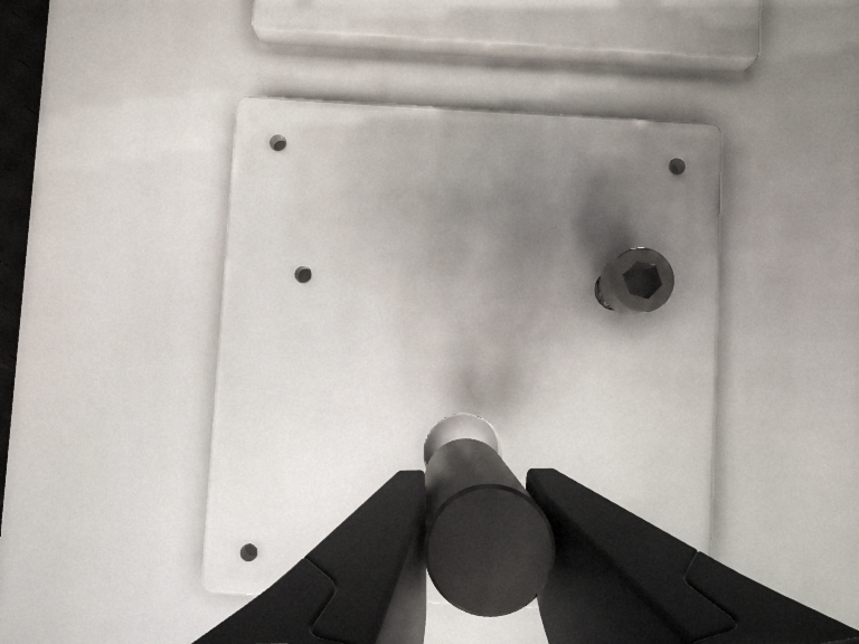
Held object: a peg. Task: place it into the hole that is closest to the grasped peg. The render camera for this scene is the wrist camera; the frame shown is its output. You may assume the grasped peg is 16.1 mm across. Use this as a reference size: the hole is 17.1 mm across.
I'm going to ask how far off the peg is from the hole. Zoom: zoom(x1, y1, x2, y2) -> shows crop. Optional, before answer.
zoom(340, 370, 550, 580)
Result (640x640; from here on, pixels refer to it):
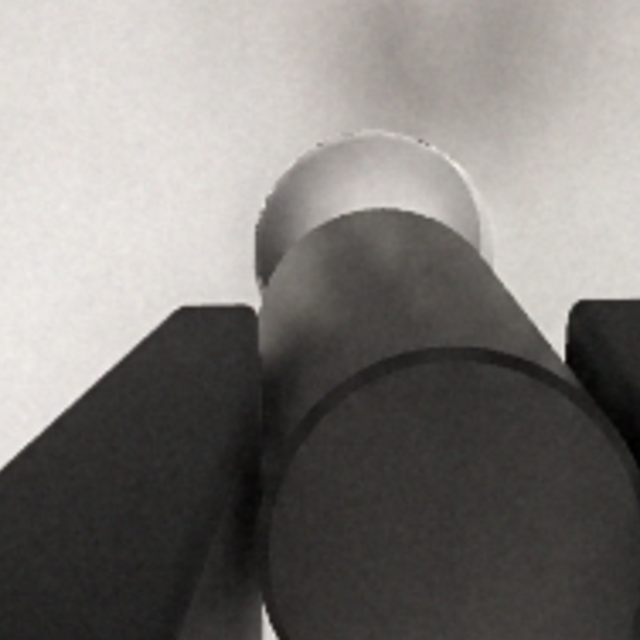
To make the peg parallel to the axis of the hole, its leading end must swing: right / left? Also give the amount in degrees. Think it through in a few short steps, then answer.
Leading end at [382, 334]
30 mm back along its center line: [419, 441]
If it were straight, that would be at [427, 437]
The difference has a component of 8.3 px left
At about 20.23 px/mm, that's 8.3 / 20.23 = 0.4 mm
Its rear end leans asin(0.4 / 30) = 1° that way, so its leading end points right
Answer: left, 1°
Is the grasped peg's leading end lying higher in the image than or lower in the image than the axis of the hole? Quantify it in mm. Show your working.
Leading end at [382, 334], hole at [374, 252]
Gap along the axis ≈ 16.9 mm
Pushed straight in, it lands at [365, 294]
Its miss has a component of 42.0 px down in the image
Scale that way ≈ 14.03 px/mm
Offset = 42.0 / 14.03 = 3.0 mm
Answer: lower, 3.0 mm
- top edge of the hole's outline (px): [374, 131]
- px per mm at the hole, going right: 13.9
